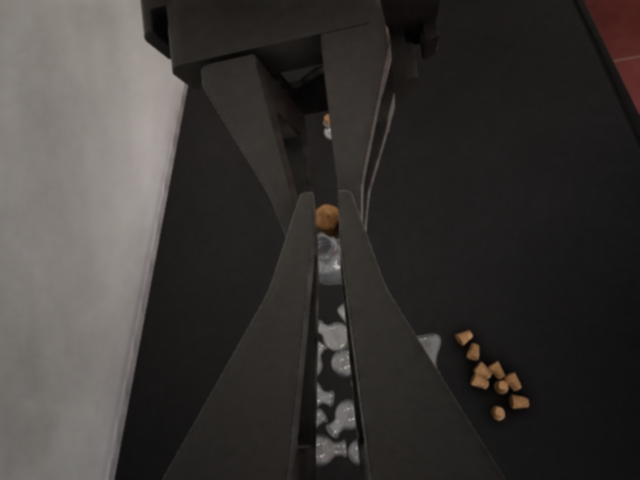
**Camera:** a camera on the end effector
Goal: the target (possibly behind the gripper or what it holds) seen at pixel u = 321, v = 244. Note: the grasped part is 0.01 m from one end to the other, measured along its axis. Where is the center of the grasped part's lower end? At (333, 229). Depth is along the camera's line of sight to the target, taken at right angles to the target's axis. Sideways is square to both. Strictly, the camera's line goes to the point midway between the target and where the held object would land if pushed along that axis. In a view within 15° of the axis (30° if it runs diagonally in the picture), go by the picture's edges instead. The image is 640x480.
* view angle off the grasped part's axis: 23.7°
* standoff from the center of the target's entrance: 0.0192 m

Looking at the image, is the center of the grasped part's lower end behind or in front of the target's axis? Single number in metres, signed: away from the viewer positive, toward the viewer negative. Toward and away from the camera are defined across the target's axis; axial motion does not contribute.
-0.0079
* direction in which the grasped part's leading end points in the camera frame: [0.23, 0.32, 0.92]
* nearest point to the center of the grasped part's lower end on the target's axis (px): (306, 217)
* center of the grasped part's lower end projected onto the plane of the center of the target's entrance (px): (345, 256)

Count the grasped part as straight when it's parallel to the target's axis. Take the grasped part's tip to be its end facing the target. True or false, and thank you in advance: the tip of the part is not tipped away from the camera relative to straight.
False

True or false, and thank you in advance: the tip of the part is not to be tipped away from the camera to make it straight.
True

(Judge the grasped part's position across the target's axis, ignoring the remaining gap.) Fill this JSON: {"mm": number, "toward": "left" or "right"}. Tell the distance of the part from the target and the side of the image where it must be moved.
{"mm": 5.6, "toward": "left"}

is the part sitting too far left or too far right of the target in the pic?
too far right
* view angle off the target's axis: 29.6°
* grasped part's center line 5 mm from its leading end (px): (329, 223)
